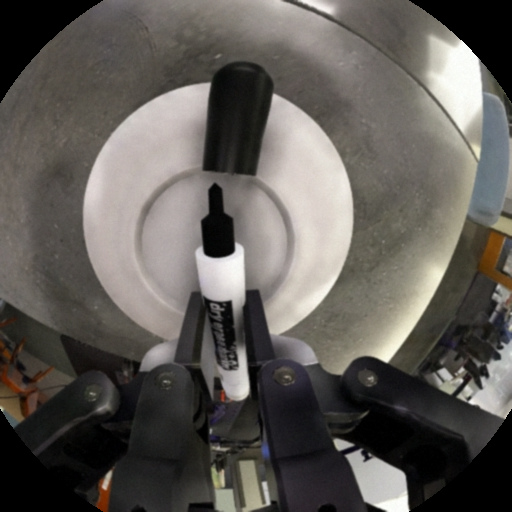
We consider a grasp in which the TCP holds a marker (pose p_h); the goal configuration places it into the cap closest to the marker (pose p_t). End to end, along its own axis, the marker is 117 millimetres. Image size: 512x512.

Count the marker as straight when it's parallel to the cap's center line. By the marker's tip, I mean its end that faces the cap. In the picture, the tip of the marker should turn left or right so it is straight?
right
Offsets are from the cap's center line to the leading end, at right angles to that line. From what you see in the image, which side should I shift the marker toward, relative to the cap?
The right
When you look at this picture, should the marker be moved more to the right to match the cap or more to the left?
right
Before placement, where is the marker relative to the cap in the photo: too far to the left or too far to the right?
It's too far to the left.
